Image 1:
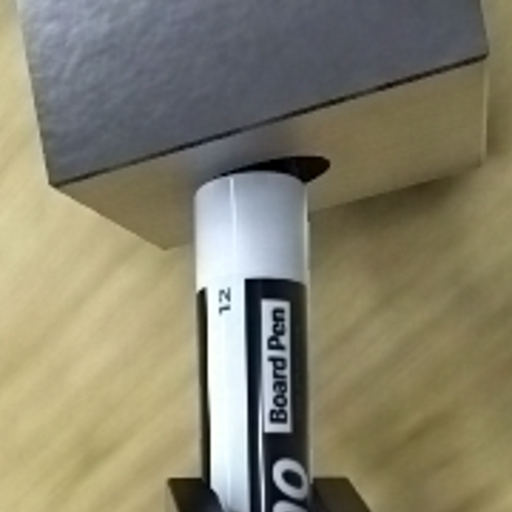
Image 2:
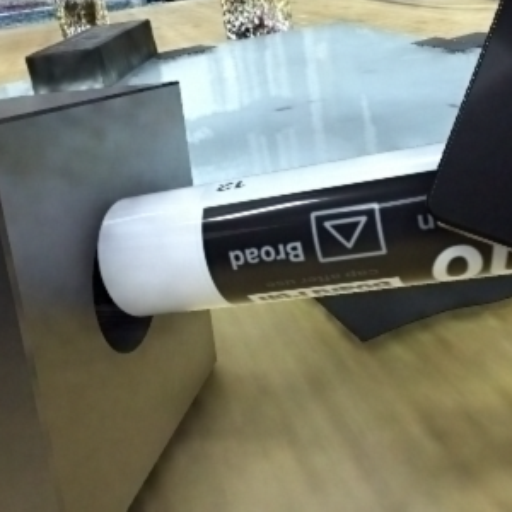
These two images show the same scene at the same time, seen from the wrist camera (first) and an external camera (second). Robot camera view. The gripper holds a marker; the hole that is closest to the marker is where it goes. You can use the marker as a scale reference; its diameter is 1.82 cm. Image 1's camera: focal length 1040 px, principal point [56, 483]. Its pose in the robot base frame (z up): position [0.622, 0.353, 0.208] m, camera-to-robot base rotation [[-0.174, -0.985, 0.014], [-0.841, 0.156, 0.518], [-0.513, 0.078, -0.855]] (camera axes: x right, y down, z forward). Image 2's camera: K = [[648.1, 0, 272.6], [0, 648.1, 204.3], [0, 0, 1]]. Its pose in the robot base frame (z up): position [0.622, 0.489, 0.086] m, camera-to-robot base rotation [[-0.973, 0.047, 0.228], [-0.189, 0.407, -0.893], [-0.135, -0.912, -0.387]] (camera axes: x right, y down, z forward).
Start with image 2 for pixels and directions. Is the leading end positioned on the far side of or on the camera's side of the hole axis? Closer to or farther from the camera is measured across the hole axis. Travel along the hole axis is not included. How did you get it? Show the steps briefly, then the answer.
Image 2: leading end at [133, 257], hole at [128, 280]
Image 1: leading end at [249, 191], hole at [262, 180]
Let g be the gap along the axis, d the offset away from image 2's camera, and s the offset downward in image 2
s ≈ -3.6 mm
In image 2 it looks 0.7 mm out along the axis: 0.9 g + 0.44 d + 0.01 s = 0.7
In image 1 it looks -2.2 mm across the axis (right is positive): 0.98 d - 0.2 s = -2.2
Solving: g = 2.3 mm, d = -3.0 mm
=> camera's side

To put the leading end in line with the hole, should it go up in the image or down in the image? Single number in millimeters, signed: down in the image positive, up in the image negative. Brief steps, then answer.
Leading end at [133, 257], hole at [128, 280]
Gap along the axis ≈ 2.3 mm
Pushed straight in, it lands at [119, 257]
Its miss has a component of 23.2 px up in the image
Scale that way ≈ 6.43 px/mm
Offset = 23.2 / 6.43 = 3.6 mm
=> 3.6

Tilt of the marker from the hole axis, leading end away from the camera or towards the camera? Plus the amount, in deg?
10° away

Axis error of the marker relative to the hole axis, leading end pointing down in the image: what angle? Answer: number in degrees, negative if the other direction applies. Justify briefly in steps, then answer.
Leading end at [133, 257]
30 mm back along its center line: [316, 230]
If it were straight, that would be at [327, 251]
The difference has a component of 20.1 px up in the image
At about 7.18 px/mm, that's 20.1 / 7.18 = 2.8 mm
Its tail end leans asin(2.8 / 30) = 5° that way, so its leading end points down in the image
=> 5
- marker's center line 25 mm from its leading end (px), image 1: [252, 340]
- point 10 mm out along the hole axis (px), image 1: [272, 239]
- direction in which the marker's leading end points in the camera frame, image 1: [0.00, -1.00, 0.10]
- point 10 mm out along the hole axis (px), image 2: [187, 279]
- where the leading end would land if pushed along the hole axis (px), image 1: [247, 177]
